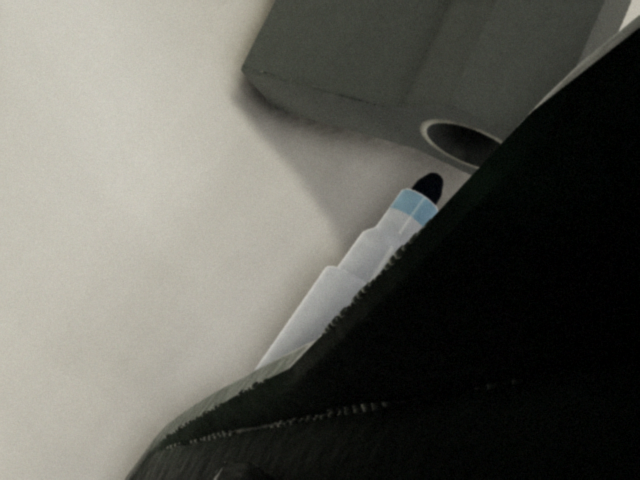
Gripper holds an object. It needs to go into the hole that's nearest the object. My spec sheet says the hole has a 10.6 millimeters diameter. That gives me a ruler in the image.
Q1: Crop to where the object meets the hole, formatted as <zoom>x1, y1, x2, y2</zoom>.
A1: <zoom>310, 70, 600, 360</zoom>
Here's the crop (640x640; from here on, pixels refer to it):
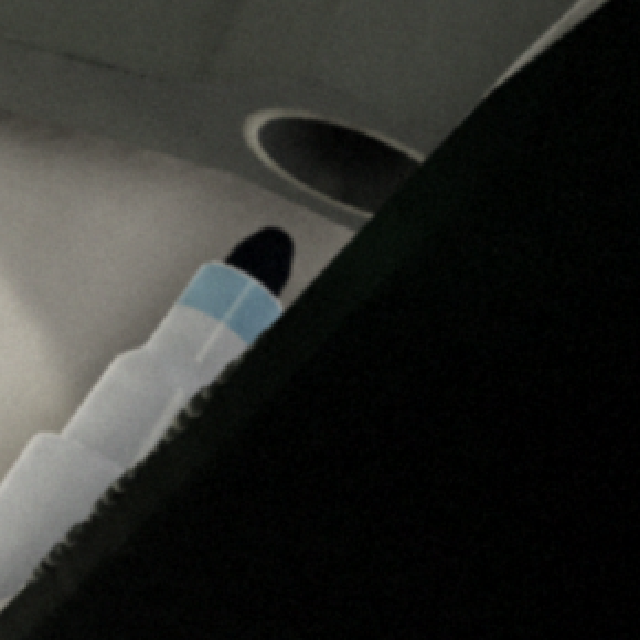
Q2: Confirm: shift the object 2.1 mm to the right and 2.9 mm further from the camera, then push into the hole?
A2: No. That move goes the wrong way. Tilt the object's tail end 9 degrees to the right and 5 degrees further from the camera, pivoting on its leading end. Move the object 2.1 mm to the right and 2.9 mm nearer to the camera. Then push it straight in.
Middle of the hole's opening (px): x=354, y=171
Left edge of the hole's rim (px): x=257, y=130
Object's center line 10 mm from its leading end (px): x=178, y=386
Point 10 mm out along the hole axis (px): x=276, y=347
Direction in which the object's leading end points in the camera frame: [0.56, -0.80, 0.21]
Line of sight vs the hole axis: 70 degrees
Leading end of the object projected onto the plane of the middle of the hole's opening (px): x=309, y=173
